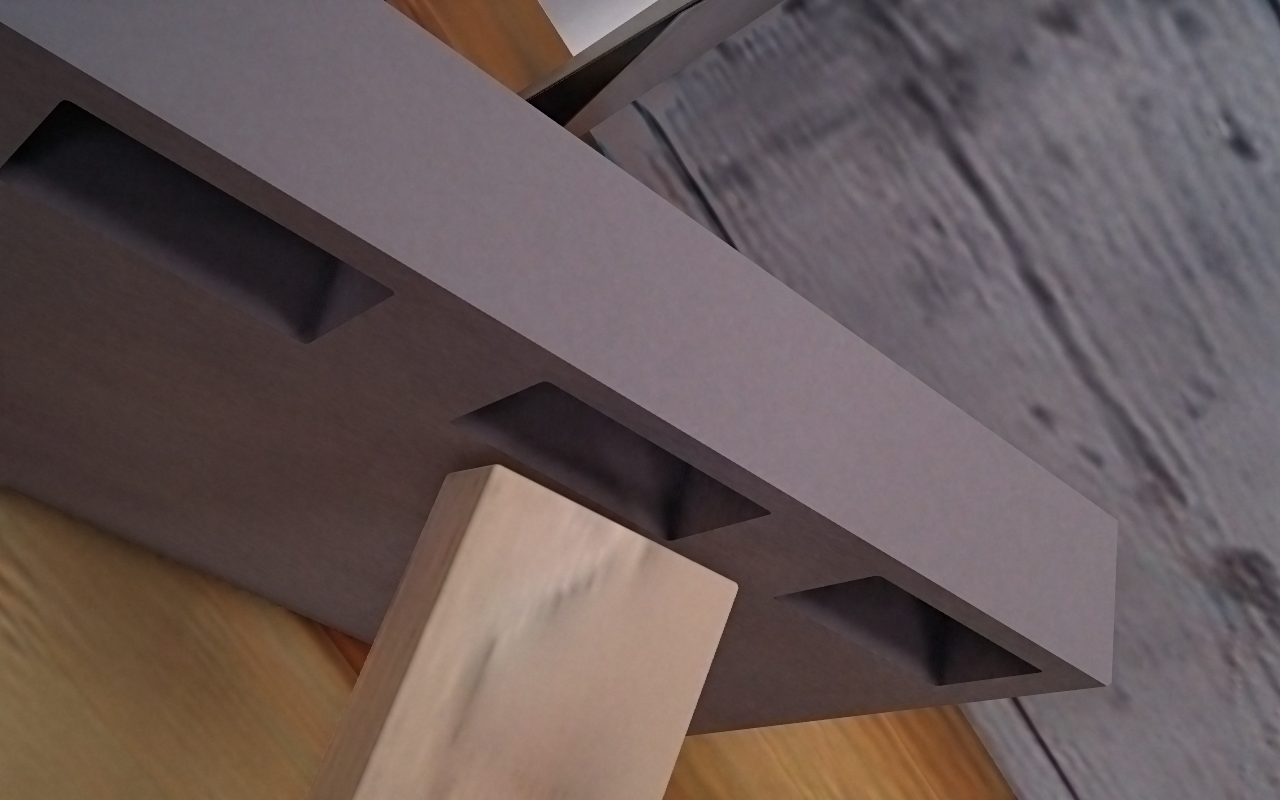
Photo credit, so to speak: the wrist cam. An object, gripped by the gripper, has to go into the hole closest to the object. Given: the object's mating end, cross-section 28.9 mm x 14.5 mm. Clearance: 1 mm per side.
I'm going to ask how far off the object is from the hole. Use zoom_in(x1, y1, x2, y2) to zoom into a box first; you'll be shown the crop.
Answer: zoom_in(250, 150, 900, 800)
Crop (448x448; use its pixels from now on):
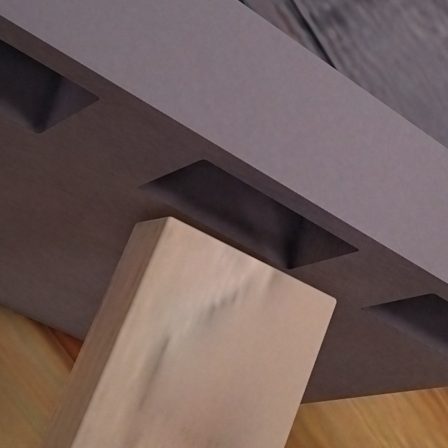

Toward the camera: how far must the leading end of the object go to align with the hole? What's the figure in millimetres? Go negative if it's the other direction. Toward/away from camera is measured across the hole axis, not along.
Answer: 2

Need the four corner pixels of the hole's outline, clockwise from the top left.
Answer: (136,187), (203,158), (361,250), (288,269)

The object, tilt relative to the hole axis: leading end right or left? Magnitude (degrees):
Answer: 8.8° right

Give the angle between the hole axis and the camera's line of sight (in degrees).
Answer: 64.8

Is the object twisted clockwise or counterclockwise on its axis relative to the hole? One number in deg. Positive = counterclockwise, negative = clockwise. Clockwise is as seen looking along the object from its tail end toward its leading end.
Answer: 10.2

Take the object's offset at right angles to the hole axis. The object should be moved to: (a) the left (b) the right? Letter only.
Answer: b

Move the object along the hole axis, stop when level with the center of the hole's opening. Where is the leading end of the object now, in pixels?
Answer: (244,223)

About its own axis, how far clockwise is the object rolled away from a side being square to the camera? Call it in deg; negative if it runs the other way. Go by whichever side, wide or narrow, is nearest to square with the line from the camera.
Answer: 21.9

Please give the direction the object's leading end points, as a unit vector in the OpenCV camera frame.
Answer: [0.36, -0.89, 0.29]

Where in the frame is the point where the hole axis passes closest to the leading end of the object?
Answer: (241,255)

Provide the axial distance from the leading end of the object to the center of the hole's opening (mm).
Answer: 6

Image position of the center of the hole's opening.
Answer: (250,219)

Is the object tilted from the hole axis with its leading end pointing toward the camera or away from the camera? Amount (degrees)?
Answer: 11.2° toward

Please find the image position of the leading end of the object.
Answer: (236,259)
